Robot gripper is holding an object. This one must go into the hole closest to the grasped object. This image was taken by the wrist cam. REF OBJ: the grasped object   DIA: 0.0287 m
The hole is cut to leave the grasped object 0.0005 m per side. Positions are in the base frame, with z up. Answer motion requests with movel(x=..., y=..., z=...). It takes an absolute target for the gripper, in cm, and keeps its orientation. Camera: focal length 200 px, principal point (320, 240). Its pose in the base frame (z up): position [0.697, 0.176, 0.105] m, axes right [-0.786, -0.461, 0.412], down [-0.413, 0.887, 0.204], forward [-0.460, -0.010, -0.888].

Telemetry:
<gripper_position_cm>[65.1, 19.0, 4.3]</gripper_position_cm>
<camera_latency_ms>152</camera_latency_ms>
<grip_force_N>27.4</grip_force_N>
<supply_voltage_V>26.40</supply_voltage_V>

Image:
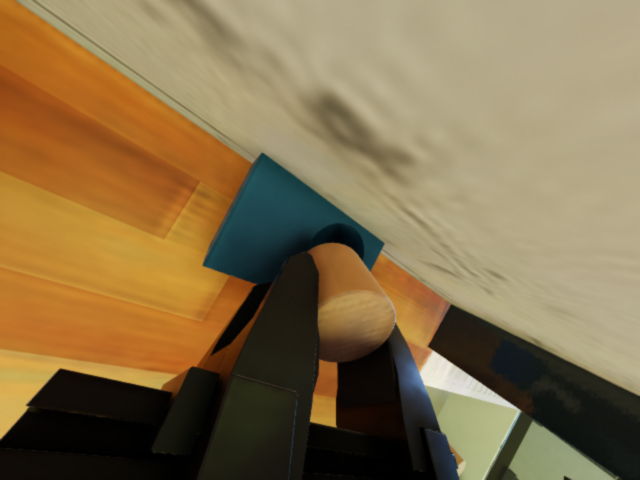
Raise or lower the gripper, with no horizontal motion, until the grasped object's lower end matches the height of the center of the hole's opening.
movel(x=65.1, y=19.0, z=3.8)
